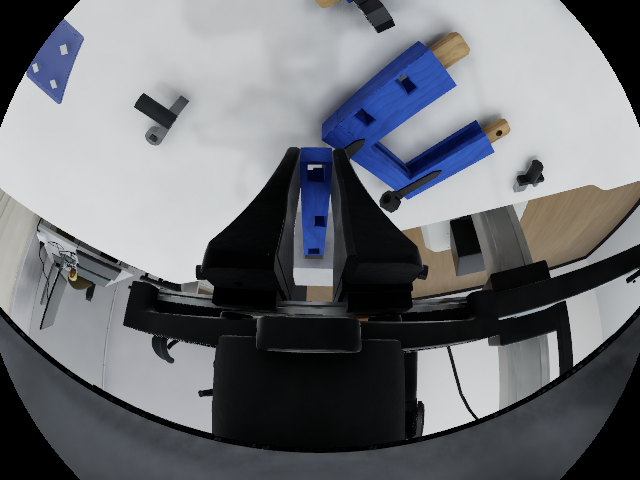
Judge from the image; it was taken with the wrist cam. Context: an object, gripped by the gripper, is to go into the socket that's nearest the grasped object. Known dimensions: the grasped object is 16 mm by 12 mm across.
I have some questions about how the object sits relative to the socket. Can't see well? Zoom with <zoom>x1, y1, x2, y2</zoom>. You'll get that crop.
<zoom>250, 180, 350, 280</zoom>
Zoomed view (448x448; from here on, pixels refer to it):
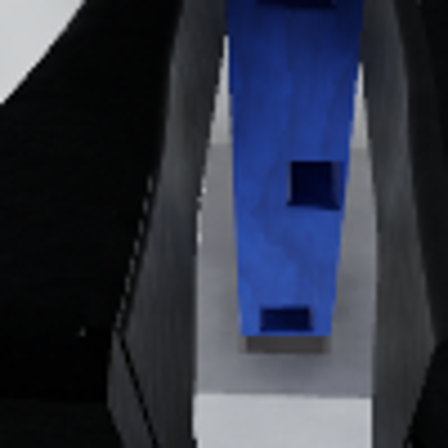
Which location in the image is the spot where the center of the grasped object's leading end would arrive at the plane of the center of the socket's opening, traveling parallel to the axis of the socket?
(284, 324)
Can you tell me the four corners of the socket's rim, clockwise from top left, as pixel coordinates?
(240, 288), (331, 291), (329, 355), (237, 352)
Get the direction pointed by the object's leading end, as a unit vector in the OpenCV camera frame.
[-0.04, 0.53, 0.85]
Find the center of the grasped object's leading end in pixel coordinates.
(285, 307)
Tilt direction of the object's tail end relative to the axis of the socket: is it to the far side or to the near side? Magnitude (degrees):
5° to the far side
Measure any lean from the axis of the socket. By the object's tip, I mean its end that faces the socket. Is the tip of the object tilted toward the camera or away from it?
toward
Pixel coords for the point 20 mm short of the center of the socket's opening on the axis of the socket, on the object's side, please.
(285, 272)
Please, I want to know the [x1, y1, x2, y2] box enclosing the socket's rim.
[237, 288, 331, 355]
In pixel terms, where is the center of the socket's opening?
(284, 321)
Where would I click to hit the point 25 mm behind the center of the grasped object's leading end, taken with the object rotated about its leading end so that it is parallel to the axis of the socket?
(286, 239)
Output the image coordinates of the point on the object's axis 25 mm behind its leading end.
(287, 228)
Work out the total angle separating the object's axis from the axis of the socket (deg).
5
